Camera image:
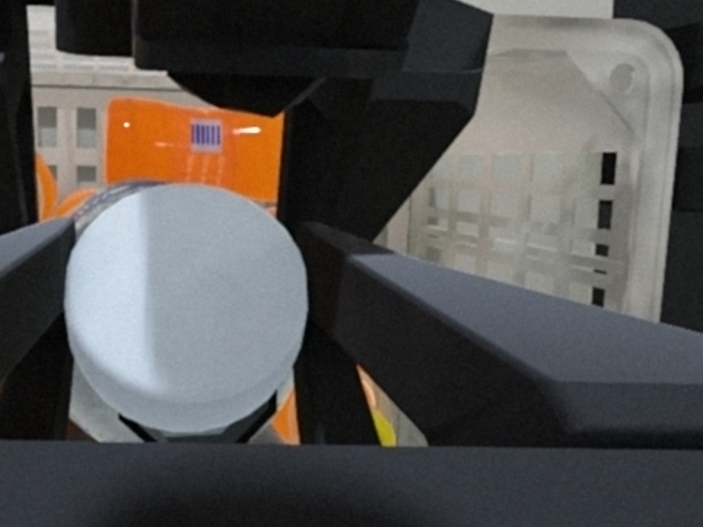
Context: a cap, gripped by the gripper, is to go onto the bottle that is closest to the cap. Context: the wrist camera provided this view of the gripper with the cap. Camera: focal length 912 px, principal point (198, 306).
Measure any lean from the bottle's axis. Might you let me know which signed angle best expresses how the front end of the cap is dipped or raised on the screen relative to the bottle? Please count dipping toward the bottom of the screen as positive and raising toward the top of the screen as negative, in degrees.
+34°
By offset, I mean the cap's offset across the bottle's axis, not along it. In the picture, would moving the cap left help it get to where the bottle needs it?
No
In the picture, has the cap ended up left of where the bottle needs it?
Yes
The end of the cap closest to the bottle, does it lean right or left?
It leans right.
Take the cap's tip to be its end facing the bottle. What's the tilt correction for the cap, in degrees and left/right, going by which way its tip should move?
4° left
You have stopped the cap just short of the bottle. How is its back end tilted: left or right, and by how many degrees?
Left, 4°
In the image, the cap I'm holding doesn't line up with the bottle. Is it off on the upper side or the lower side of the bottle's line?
upper
